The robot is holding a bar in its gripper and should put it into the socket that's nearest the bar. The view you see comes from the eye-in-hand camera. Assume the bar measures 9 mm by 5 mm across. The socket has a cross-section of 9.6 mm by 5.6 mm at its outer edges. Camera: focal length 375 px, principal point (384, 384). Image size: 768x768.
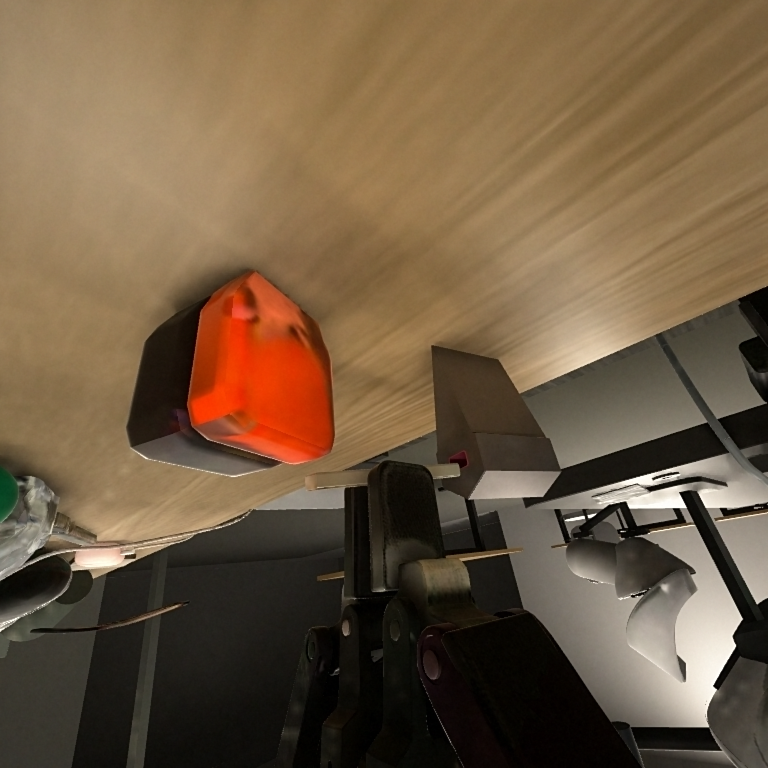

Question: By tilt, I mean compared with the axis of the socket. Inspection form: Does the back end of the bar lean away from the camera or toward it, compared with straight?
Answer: The back end leans 3.9° toward the camera.

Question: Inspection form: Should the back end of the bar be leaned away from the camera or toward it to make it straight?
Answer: The back end should be leaned 3.9° away from the camera.

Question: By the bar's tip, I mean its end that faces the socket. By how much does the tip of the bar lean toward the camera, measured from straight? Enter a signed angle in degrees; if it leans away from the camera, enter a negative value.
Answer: -3.9°

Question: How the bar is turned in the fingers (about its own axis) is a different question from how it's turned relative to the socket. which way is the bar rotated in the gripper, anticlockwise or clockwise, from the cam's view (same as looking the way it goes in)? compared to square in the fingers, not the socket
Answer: clockwise

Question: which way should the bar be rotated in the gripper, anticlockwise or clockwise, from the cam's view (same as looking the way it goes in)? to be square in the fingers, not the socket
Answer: anticlockwise

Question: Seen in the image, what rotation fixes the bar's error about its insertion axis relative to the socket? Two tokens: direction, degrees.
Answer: anticlockwise 10.9

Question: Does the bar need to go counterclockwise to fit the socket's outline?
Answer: Yes

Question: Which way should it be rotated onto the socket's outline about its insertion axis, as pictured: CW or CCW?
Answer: CCW

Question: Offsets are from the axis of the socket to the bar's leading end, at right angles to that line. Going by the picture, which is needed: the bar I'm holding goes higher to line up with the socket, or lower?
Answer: higher

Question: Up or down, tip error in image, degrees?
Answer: Up 3.7°

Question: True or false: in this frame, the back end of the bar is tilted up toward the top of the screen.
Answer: False
